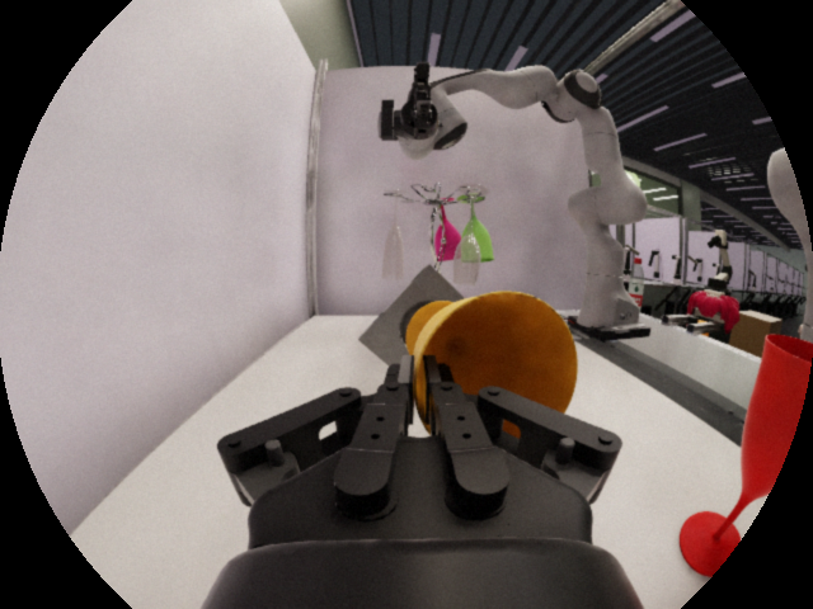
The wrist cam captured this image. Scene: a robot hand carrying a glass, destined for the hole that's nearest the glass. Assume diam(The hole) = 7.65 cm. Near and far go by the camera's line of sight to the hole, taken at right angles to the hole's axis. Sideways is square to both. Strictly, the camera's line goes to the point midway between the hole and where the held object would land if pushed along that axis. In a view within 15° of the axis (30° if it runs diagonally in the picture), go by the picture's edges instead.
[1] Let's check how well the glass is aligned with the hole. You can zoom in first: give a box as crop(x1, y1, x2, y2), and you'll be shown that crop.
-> crop(350, 170, 670, 490)
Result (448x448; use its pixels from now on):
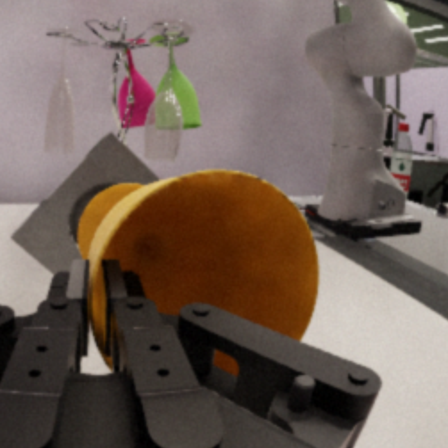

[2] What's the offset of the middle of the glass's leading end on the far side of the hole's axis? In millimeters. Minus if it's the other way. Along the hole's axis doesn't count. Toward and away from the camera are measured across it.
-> -10.9

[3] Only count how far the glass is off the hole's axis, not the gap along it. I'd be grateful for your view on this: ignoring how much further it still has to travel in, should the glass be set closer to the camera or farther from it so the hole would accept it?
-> farther

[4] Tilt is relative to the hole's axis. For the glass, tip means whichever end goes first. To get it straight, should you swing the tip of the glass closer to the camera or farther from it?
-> closer

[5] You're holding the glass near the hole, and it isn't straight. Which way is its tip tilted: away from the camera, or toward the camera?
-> away

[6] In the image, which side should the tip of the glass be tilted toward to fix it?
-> Right
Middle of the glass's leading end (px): [129, 235]
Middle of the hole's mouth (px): [109, 223]
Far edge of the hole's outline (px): [125, 257]
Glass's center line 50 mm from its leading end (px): [143, 245]
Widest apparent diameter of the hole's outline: 82 px
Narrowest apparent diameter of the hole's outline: 77 px
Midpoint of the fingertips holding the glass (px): [95, 289]
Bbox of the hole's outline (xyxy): [68, 183, 149, 261]
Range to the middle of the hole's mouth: 37.1 cm
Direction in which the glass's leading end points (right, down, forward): [-0.05, -0.01, 1.00]
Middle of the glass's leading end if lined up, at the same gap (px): [121, 253]
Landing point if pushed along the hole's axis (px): [115, 208]
